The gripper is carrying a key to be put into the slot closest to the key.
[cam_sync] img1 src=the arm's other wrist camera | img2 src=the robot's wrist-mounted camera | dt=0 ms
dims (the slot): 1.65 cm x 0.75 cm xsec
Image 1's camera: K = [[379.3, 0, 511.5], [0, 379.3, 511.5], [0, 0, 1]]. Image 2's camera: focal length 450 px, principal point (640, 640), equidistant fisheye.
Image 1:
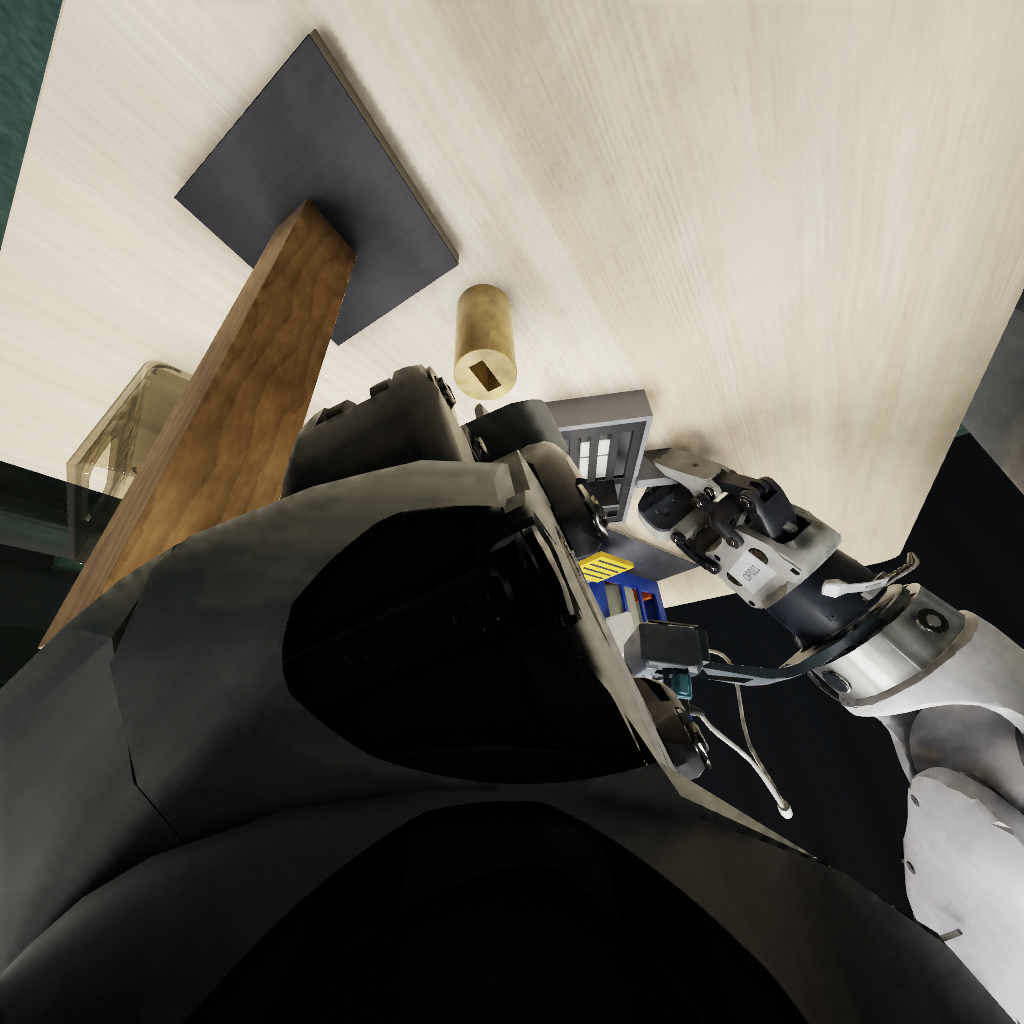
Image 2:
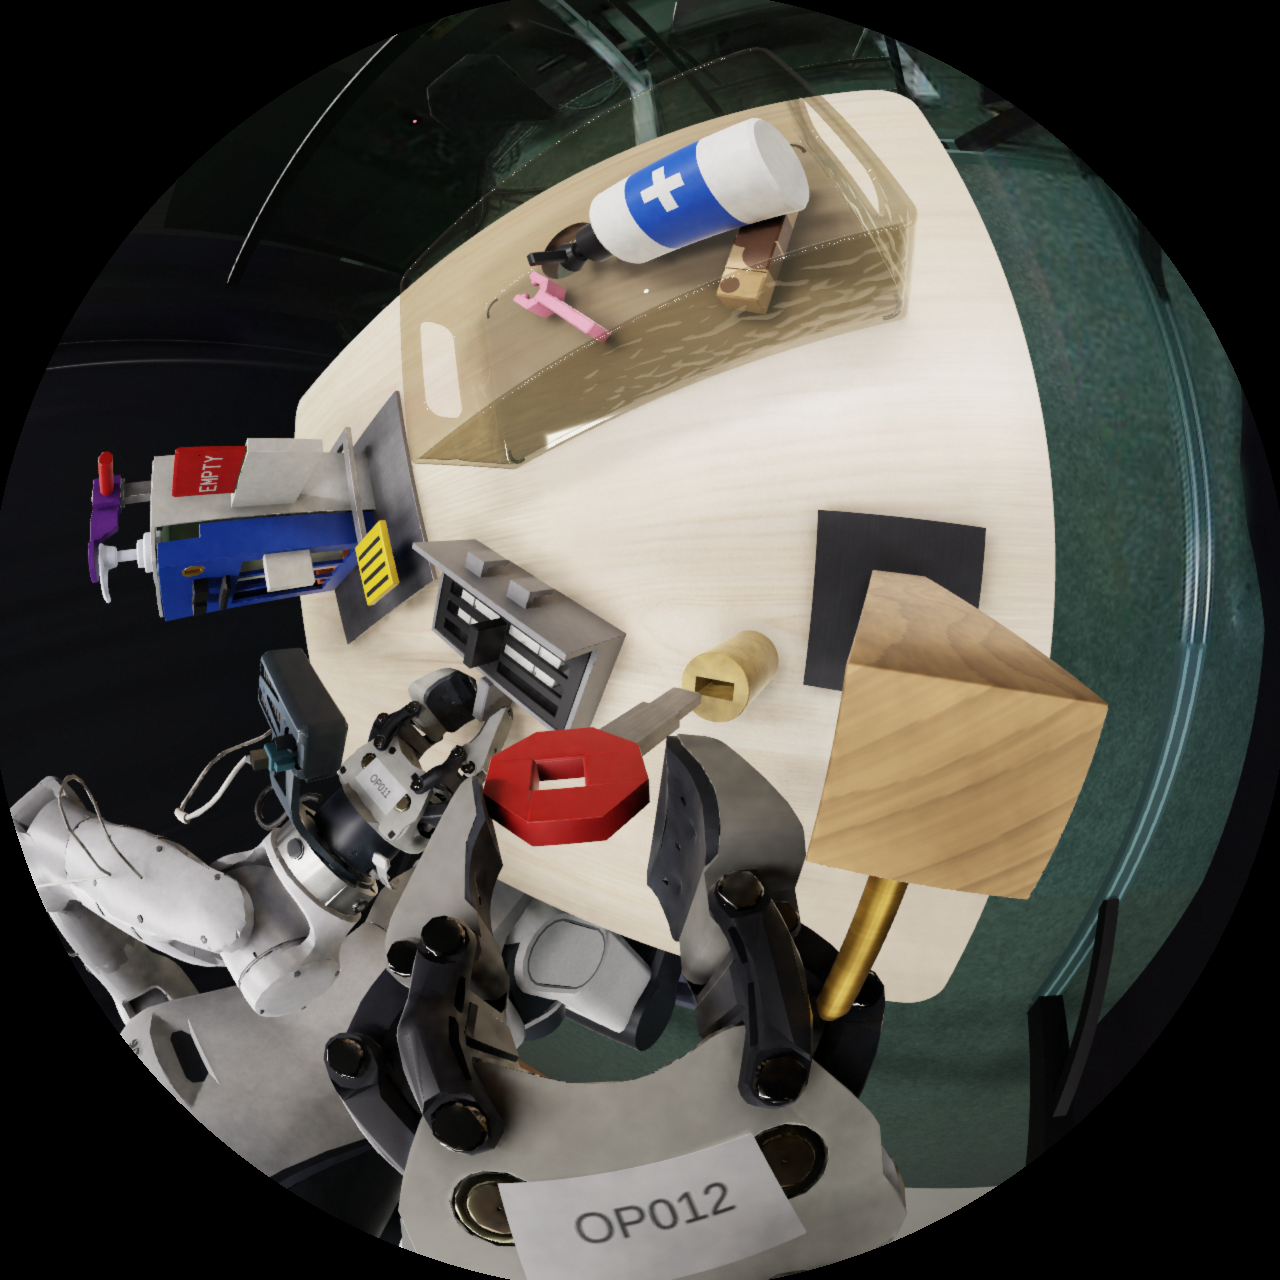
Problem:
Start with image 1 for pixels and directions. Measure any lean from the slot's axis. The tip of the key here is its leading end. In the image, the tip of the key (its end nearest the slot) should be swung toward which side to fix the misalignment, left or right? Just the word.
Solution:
right
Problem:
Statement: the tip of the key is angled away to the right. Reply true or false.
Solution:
false
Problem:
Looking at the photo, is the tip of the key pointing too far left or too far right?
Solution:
It's pointing too far left.
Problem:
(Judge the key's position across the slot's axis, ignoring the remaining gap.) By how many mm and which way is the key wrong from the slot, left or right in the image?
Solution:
1 mm left
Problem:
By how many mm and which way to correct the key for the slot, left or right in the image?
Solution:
1 mm right
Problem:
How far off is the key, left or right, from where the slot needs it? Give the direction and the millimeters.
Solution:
1 mm left
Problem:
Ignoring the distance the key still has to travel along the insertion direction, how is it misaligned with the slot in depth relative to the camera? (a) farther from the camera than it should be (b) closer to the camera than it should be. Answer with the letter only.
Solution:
a
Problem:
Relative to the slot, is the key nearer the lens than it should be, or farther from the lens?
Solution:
Farther
